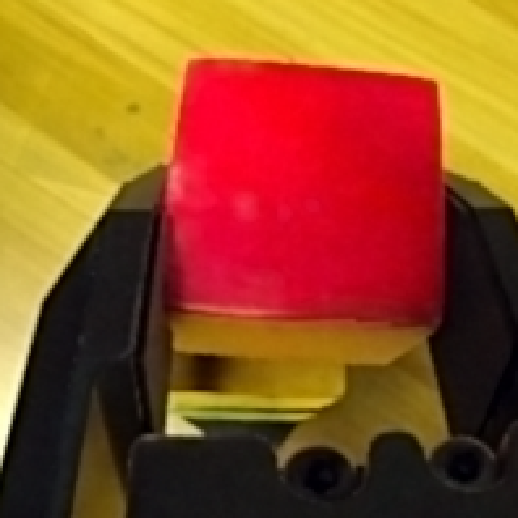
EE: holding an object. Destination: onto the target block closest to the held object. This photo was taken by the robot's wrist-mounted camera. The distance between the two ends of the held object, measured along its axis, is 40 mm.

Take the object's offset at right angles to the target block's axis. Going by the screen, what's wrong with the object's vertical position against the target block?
It's high
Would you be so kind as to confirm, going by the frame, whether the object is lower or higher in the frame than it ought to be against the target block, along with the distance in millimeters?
Higher, 7.1 mm
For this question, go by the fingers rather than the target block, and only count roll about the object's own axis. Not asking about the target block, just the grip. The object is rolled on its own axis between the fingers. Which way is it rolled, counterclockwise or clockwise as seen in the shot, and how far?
Clockwise, 5°
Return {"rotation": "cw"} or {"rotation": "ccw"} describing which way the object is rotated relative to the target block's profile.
{"rotation": "cw"}
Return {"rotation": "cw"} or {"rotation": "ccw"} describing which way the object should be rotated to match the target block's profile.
{"rotation": "ccw"}
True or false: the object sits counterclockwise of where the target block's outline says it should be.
False.
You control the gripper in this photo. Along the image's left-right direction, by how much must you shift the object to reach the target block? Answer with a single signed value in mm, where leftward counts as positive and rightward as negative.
+7.7 mm
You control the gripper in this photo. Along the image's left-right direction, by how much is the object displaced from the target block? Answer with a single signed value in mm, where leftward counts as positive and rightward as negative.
-7.7 mm
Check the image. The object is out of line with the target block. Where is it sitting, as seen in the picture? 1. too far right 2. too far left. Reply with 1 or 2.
1
